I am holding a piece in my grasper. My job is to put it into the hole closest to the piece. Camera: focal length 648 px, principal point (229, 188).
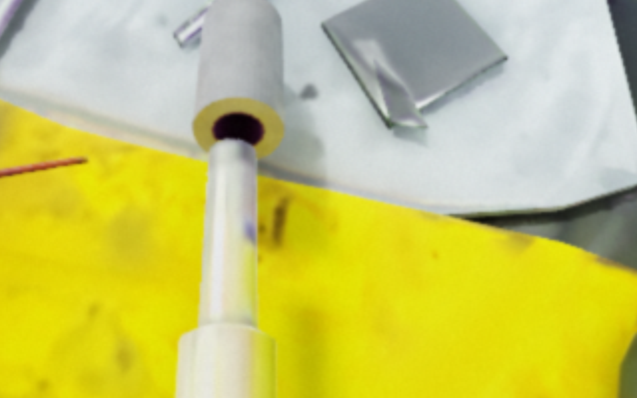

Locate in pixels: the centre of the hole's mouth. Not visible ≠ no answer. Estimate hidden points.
(238, 131)
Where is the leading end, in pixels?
(232, 150)
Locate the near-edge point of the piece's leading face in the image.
(233, 136)
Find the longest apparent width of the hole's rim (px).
49 px
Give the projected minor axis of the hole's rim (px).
34 px
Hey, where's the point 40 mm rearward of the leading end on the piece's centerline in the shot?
(227, 337)
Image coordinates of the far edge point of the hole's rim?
(237, 148)
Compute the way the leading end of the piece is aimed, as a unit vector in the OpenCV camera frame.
[0.02, -0.86, 0.51]
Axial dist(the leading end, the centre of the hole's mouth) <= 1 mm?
No
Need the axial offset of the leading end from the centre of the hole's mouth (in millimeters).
10.7 mm
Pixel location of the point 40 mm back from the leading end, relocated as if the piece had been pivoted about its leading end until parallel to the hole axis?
(224, 322)
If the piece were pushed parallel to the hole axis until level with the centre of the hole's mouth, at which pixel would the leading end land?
(234, 115)
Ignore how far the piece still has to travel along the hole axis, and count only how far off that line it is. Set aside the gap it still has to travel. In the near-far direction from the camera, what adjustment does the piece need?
Move it farther from the camera.
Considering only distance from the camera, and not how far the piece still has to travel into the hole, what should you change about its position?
Move it farther from the camera
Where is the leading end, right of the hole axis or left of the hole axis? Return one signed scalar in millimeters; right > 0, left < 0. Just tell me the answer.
-1.1
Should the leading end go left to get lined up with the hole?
No
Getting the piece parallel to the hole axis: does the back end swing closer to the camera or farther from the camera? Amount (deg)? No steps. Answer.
Closer, 9°
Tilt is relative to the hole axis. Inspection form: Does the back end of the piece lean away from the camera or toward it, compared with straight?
The back end leans 9° away from the camera.
